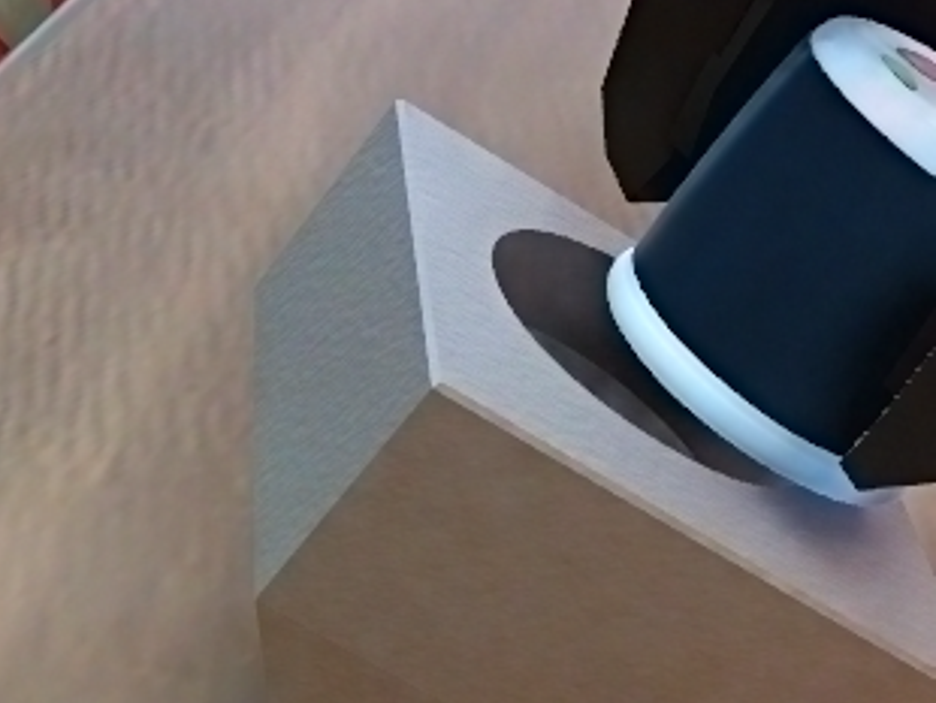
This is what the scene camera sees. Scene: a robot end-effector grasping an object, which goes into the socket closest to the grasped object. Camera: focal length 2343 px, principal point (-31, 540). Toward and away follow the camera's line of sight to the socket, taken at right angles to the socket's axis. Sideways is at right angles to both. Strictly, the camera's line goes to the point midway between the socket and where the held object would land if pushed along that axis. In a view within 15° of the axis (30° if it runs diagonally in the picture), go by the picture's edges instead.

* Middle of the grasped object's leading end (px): (746, 385)
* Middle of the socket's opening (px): (648, 352)
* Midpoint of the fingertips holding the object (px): (825, 324)
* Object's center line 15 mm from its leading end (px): (863, 259)
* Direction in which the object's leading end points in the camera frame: [-0.50, 0.69, 0.52]
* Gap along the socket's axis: 2.6 mm
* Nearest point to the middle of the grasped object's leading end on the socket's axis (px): (667, 331)
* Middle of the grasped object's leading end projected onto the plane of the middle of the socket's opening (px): (726, 405)

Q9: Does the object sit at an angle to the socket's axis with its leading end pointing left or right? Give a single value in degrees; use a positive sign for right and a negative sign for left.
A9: -0.2
